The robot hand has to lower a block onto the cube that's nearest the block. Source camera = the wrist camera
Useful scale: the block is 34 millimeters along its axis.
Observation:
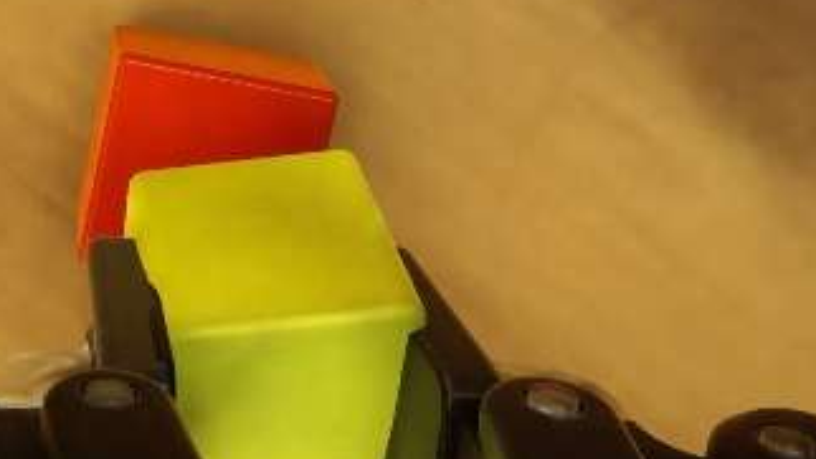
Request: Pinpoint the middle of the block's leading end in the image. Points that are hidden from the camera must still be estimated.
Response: (229, 250)
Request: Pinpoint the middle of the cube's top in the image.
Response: (207, 180)
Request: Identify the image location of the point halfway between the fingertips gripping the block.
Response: (241, 312)
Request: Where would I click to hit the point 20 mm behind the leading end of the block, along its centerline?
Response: (253, 345)
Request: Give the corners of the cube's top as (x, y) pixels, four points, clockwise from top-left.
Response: (118, 53), (342, 94), (294, 303), (77, 264)
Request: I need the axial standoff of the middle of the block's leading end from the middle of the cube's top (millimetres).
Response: 22
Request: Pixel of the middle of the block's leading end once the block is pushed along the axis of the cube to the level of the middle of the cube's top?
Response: (213, 203)
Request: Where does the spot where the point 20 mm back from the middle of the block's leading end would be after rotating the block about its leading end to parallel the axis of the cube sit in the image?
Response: (247, 304)
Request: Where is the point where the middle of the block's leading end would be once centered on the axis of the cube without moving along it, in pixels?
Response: (223, 225)
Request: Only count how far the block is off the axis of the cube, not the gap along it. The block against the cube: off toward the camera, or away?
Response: away
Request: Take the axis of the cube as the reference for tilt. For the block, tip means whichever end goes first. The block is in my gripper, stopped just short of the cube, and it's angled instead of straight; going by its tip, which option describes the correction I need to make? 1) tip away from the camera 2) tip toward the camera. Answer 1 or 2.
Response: 1
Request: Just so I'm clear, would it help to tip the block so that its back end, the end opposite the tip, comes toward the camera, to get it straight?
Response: Yes
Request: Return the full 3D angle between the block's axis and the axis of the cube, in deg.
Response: 16.1
